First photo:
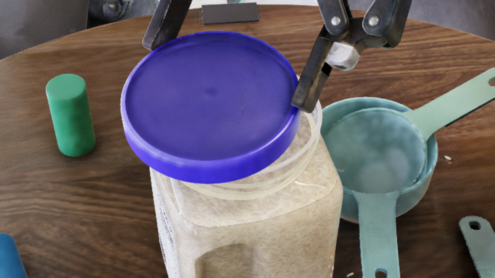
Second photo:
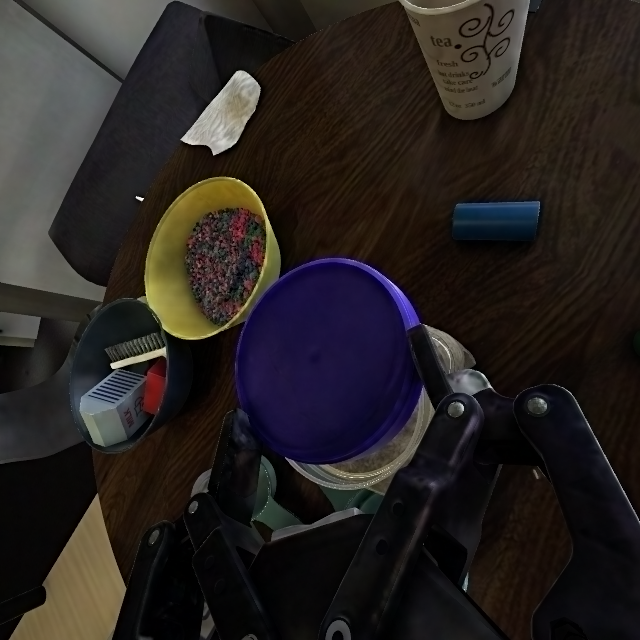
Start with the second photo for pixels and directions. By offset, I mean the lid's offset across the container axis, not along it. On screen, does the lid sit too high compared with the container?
Yes
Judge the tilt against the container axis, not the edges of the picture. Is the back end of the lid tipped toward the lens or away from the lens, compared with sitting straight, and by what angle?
Away from the lens, 2°
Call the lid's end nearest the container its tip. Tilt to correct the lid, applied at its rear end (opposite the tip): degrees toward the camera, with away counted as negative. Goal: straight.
2°
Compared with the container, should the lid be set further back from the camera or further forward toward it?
Further back
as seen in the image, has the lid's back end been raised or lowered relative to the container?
it's been raised.
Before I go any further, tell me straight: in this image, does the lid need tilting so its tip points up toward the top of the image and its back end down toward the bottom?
Yes
